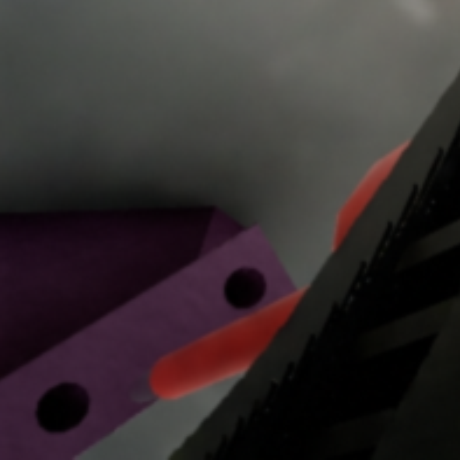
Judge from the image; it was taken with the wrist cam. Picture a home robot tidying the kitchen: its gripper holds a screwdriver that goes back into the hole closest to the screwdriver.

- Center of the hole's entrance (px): (63, 407)
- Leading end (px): (140, 390)
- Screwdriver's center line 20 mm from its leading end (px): (187, 369)
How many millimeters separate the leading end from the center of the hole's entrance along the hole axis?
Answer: Unclear from nearly end-on: probably 19 to 41 mm. A side view would help.
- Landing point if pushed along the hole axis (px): (98, 409)
